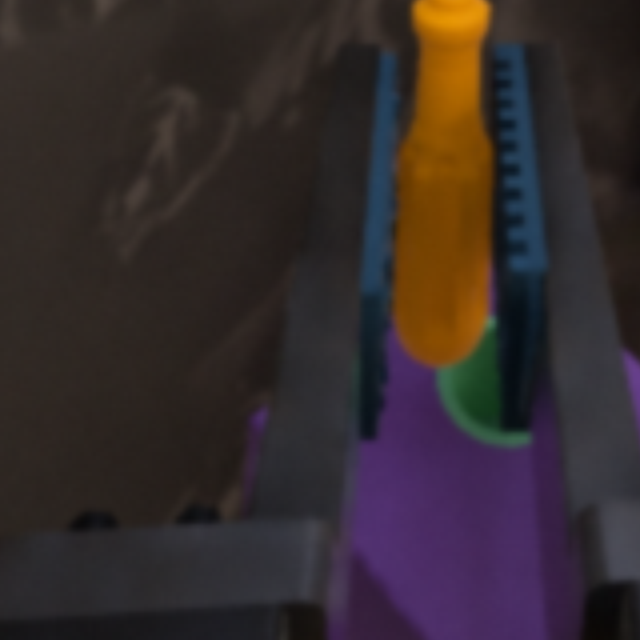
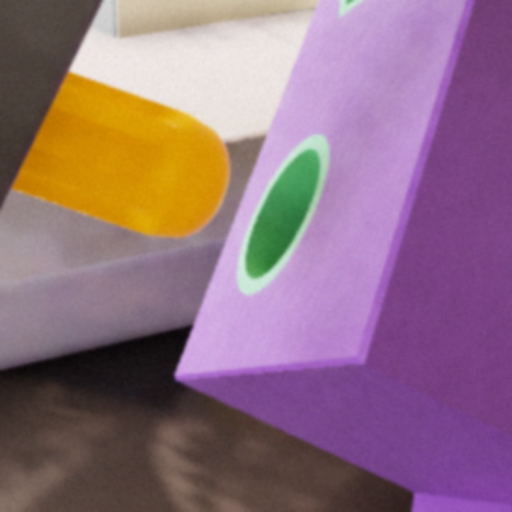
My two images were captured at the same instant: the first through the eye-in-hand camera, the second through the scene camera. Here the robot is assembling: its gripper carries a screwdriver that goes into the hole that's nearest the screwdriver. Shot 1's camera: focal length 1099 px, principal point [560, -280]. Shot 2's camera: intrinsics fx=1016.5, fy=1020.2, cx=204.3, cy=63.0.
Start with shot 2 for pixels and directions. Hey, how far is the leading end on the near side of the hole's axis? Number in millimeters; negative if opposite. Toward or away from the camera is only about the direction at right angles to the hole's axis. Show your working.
Shot 2: leading end at [217, 191], hole at [281, 212]
Shot 1: leading end at [440, 344], hole at [506, 377]
Let g be the gap along the axis, d the offset away from shot 2's camera, and s the offset downward in shot 2
s ≈ 1.1 mm
In shot 2 it looks 7.3 mm out along the axis: 0.95 g + 0.31 d = 7.3
In shot 1 it looks -10.5 mm across the axis (right is positive): 0.82 d - 0.58 s = -10.5
Solving: g = 11.6 mm, d = -12.0 mm
Answer: 12.0
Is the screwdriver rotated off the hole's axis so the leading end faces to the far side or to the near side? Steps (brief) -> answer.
If it were straight, the screwdriver would be seen about 76° from end-on
It's seen about 74° from end-on
Its tail end leans 76 - 74 = 2° to the near side, so its leading end points to the far side
Answer: Far side
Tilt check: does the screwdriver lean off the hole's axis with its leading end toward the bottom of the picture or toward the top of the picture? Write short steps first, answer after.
Leading end at [217, 191]
10 mm back along its center line: [133, 162]
If it were straight, that would be at [137, 150]
The difference has a component of 12.6 px toward the bottom of the picture
At about 9.34 px/mm, that's 12.6 / 9.34 = 1.3 mm
Its tail end leans asin(1.3 / 10) = 7° that way, so its leading end points toward the top of the picture
Answer: Up
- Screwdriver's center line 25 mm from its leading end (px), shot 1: [444, 201]
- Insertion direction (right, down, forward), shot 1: [-0.15, 0.92, 0.37]
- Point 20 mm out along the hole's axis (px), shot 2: [139, 139]
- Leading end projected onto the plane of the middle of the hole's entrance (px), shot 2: [306, 236]
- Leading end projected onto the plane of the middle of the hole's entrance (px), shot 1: [431, 398]
